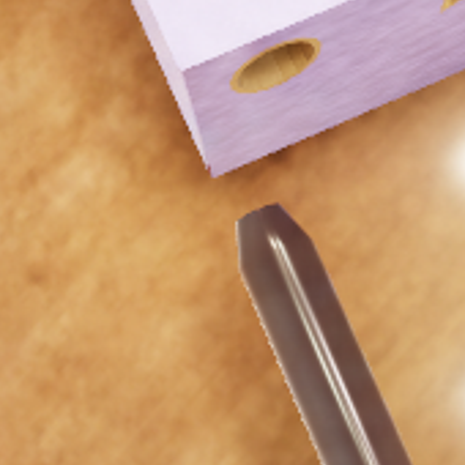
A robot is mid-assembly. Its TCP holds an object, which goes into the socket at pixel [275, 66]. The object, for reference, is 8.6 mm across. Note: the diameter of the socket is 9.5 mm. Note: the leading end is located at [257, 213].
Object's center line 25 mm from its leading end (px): [352, 428]
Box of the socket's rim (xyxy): [237, 41, 314, 89]
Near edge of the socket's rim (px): [270, 50]
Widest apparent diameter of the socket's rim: 86 px
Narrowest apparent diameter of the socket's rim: 32 px
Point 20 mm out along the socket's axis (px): [351, 223]
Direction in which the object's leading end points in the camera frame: [-0.40, -0.90, 0.16]
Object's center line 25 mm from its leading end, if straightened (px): [355, 428]
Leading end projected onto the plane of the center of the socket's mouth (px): [205, 99]
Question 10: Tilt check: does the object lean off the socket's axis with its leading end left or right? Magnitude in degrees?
Right, 1 degree
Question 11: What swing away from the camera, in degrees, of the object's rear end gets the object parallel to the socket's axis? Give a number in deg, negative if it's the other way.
-4
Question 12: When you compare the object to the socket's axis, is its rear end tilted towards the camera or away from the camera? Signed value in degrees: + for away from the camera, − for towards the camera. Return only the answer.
4
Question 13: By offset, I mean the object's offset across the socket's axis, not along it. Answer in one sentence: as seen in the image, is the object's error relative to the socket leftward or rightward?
Its error is leftward.
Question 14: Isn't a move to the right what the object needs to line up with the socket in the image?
Yes
